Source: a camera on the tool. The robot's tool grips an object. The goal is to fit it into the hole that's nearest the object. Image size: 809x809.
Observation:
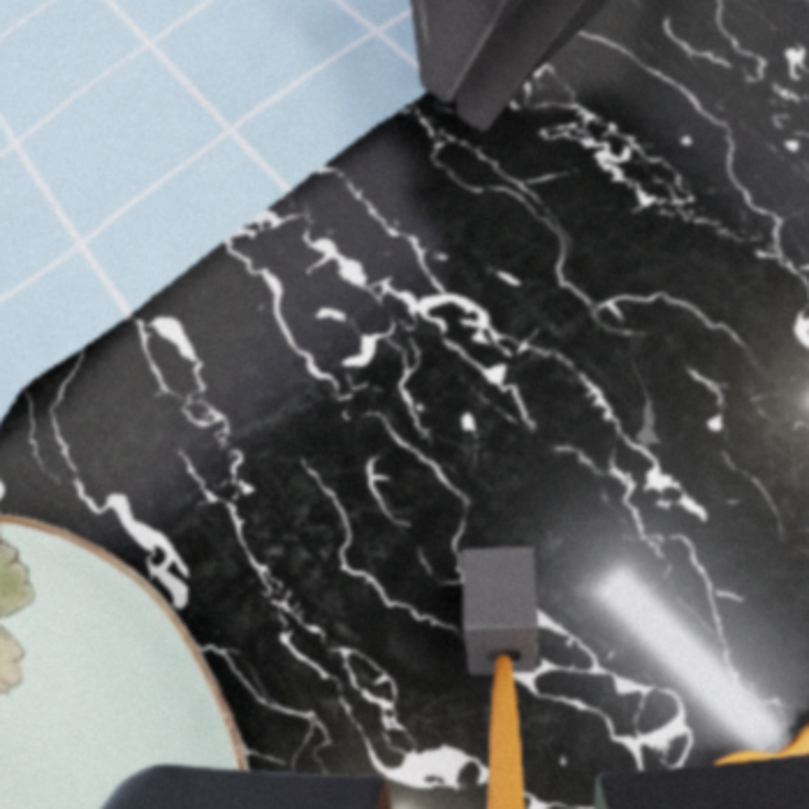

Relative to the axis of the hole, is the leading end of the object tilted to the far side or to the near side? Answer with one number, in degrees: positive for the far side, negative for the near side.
24

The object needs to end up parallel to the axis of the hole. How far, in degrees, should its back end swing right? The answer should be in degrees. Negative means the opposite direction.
1
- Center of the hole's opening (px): (504, 656)
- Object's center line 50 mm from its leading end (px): (505, 796)
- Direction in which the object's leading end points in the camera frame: [0.01, -0.42, 0.91]

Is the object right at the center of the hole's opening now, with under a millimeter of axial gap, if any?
Yes
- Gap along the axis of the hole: 0.9 mm
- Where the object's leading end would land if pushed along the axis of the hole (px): (503, 654)
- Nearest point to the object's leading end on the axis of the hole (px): (504, 659)
